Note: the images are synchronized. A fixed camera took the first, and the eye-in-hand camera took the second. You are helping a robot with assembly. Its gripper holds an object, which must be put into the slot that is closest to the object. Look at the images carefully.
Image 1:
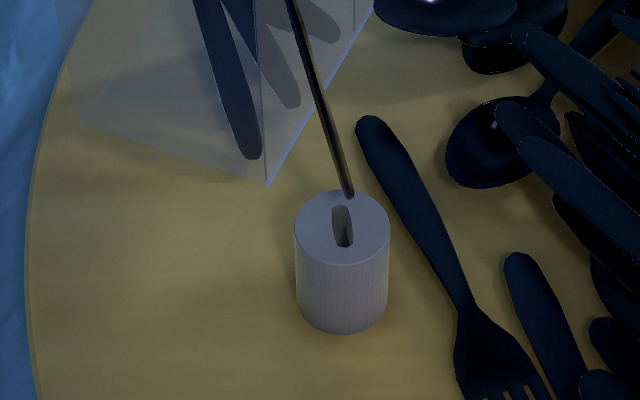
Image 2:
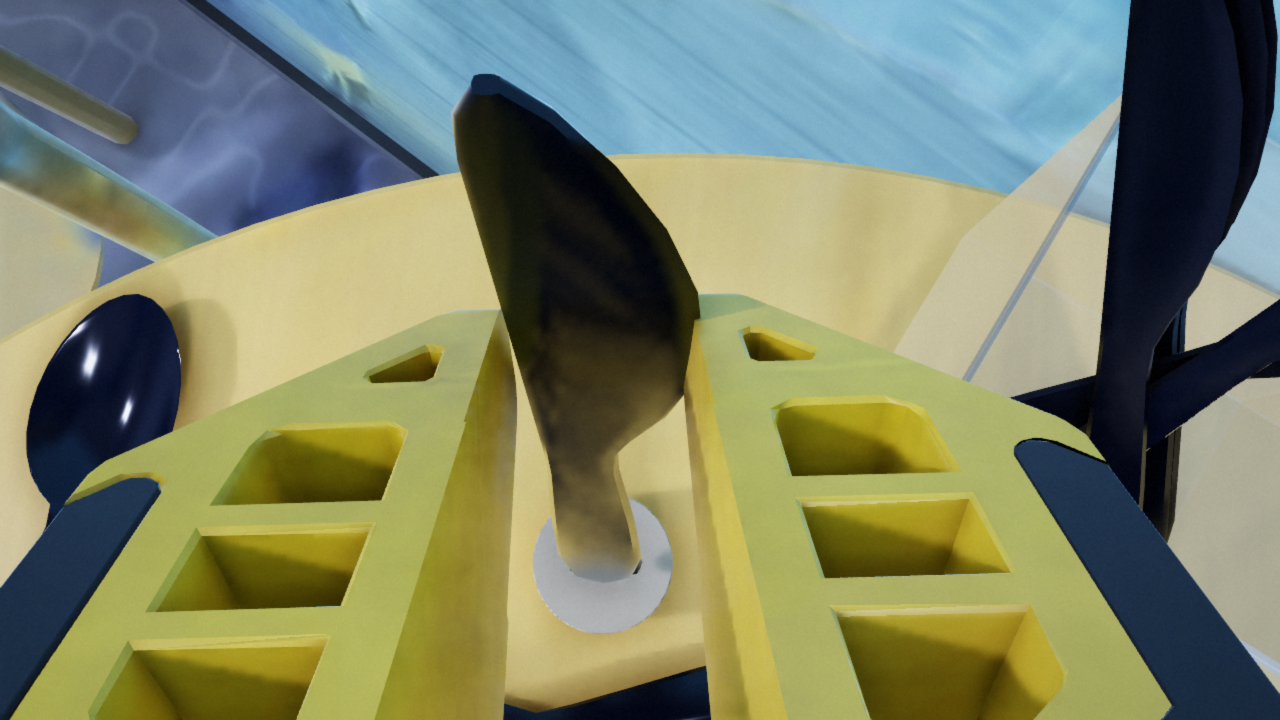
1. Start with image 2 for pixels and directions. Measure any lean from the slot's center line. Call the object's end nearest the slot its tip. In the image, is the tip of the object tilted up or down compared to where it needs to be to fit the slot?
down
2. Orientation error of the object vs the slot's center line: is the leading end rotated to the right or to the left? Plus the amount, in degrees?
1 degree left
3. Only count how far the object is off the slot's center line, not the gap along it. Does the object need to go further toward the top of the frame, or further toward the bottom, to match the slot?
Further toward the top
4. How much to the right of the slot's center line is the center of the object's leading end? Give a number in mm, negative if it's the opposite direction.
0.4
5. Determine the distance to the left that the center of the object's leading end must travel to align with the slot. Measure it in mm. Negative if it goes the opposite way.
0.4
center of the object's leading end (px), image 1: (349, 193)
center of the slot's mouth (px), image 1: (342, 225)
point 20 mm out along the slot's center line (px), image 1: (342, 181)
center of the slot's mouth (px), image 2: (602, 562)
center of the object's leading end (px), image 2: (602, 575)
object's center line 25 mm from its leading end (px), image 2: (601, 549)
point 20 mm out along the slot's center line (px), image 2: (599, 564)
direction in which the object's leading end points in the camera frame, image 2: [-0.02, 0.34, 0.94]
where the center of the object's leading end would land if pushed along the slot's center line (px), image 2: (604, 573)
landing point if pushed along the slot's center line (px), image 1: (349, 223)
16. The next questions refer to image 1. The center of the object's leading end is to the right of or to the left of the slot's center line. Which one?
right
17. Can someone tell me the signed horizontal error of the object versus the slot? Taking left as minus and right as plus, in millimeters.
+2.0 mm
